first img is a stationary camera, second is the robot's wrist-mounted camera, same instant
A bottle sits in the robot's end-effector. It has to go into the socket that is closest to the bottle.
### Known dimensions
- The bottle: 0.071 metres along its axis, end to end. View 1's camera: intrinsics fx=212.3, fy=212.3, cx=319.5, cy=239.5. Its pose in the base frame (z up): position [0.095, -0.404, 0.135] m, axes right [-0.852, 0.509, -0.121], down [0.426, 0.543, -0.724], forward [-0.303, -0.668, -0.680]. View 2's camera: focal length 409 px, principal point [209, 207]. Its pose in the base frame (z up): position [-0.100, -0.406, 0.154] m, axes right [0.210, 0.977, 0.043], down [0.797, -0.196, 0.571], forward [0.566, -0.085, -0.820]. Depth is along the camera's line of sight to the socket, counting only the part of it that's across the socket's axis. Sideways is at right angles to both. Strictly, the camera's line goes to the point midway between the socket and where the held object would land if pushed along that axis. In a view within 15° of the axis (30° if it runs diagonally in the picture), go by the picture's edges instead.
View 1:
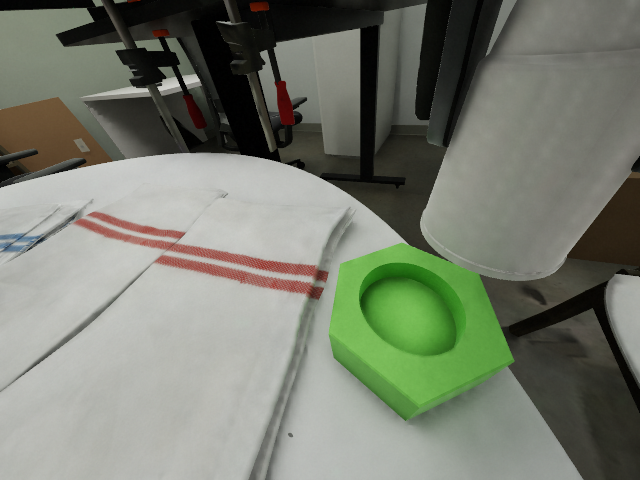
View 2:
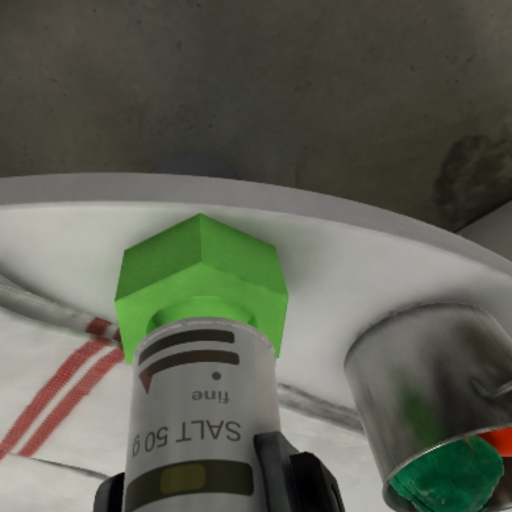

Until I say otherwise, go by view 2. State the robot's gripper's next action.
Shift the bottle 27 mm farther from the camera. Then guide it straight in.
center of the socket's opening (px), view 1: [408, 301]
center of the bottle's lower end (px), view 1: [482, 233]
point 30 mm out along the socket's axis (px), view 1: [421, 258]
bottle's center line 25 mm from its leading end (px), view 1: [514, 172]
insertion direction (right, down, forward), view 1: [0.12, 0.72, 0.68]
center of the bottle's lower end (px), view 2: [204, 360]
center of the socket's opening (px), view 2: [202, 332]
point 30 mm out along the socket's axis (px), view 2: [205, 399]
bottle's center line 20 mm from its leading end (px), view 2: [206, 421]
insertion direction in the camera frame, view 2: [-0.04, -0.57, 0.82]
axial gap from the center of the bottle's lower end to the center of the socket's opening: 32 mm
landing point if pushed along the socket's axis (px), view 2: [201, 288]
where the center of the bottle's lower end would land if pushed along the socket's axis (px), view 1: [456, 281]
